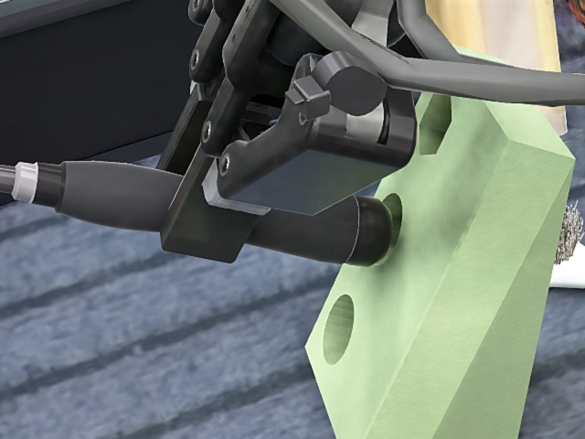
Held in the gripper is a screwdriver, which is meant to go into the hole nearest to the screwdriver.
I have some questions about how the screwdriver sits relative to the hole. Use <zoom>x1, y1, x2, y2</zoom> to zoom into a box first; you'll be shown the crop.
<zoom>220, 120, 440, 340</zoom>
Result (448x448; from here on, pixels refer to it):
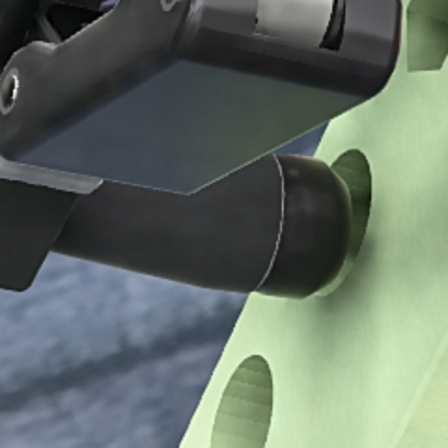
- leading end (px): (340,233)
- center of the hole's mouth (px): (336,222)
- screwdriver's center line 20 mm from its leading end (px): (211,215)
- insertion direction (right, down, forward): [0.91, 0.24, 0.34]
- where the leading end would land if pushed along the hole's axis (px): (350,236)
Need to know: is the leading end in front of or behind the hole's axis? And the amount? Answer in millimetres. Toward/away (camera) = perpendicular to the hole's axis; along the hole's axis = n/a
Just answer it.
in front, 6.2 mm
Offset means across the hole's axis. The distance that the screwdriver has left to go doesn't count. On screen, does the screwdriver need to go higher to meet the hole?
Yes
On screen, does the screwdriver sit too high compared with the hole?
No
